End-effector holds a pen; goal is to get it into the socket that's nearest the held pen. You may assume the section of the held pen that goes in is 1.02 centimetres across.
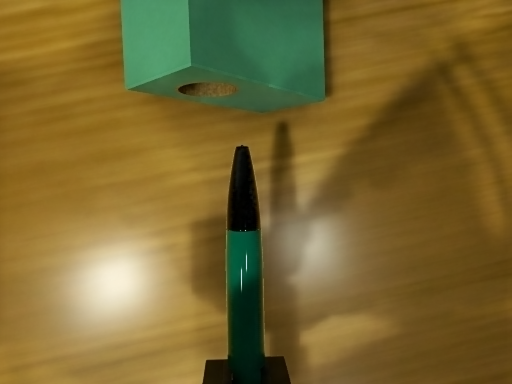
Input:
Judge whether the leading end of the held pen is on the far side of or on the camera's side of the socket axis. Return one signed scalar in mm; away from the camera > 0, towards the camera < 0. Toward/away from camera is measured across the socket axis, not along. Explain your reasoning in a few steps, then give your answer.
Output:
Leading end at (242, 145), socket at (207, 90)
Gap along the axis ≈ 15.9 mm
Pushed straight in, it lands at (239, 85)
Its miss has a component of 4.5 px towards the camera
Scale that way ≈ 0.94 px/mm
Offset = 4.5 / 0.94 = 4.8 mm
Answer: -4.8
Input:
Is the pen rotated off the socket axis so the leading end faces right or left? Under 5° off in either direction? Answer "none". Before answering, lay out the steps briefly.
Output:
Leading end at (242, 145)
50 mm back along its center line: (245, 328)
If it were straight, that would be at (248, 328)
The difference has a component of 3.0 px left
At about 3.65 px/mm, that's 3.0 / 3.65 = 0.8 mm
Its rear end leans asin(0.8 / 50) = 1° that way, so its leading end points right
Answer: none
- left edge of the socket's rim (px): (178, 90)
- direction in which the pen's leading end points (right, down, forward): [-0.02, -1.00, -0.05]
